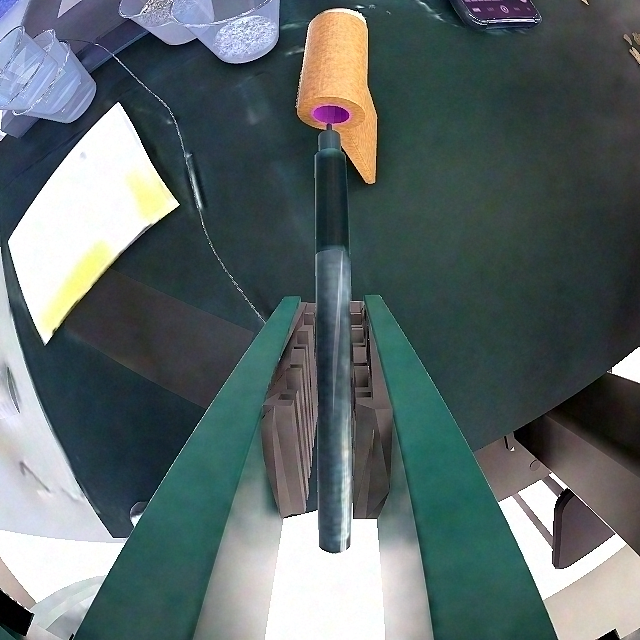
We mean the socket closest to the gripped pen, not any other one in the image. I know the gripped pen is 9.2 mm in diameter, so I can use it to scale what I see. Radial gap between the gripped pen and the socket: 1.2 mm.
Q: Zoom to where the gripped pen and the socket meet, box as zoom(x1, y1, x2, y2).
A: zoom(250, 80, 410, 240)
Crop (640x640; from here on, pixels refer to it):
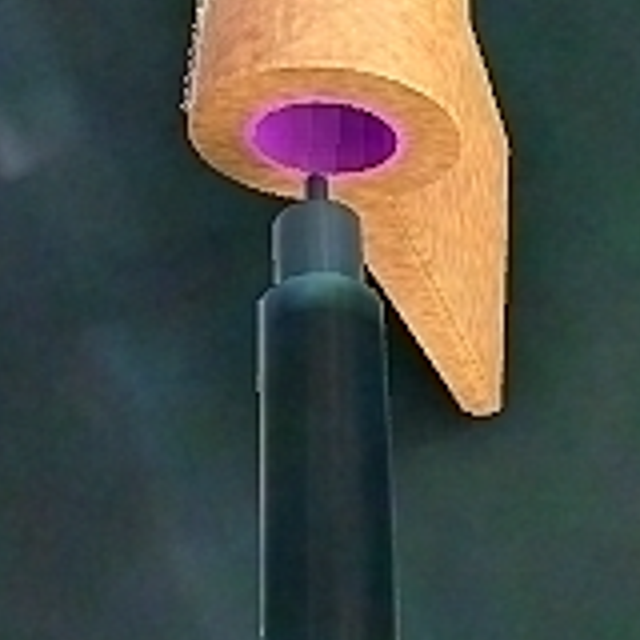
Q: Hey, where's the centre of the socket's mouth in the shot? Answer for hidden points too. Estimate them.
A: [325, 139]
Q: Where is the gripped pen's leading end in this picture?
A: [316, 175]
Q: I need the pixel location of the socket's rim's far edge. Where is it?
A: [322, 174]
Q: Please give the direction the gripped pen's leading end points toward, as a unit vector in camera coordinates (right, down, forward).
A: [-0.01, -0.99, 0.12]
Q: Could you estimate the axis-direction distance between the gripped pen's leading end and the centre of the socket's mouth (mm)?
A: 3.6 mm
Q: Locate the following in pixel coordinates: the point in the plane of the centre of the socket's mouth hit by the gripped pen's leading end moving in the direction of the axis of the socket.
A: [319, 139]
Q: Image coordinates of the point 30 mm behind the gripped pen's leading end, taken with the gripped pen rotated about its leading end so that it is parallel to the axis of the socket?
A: [288, 525]
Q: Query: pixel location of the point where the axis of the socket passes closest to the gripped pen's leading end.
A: [322, 176]
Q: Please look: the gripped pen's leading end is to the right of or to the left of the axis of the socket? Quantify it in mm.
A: left, 0.5 mm
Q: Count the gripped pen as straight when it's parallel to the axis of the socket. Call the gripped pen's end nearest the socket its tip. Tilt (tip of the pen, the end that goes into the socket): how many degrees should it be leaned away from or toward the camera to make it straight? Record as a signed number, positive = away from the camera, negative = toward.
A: -12°
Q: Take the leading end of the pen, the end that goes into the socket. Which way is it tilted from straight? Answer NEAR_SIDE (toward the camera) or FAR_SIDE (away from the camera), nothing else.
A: FAR_SIDE
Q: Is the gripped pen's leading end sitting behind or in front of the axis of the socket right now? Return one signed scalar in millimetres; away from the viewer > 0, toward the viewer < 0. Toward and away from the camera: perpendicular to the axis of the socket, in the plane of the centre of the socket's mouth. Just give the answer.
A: 0.0
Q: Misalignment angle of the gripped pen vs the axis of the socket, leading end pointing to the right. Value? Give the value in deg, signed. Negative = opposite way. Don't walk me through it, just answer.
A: -5
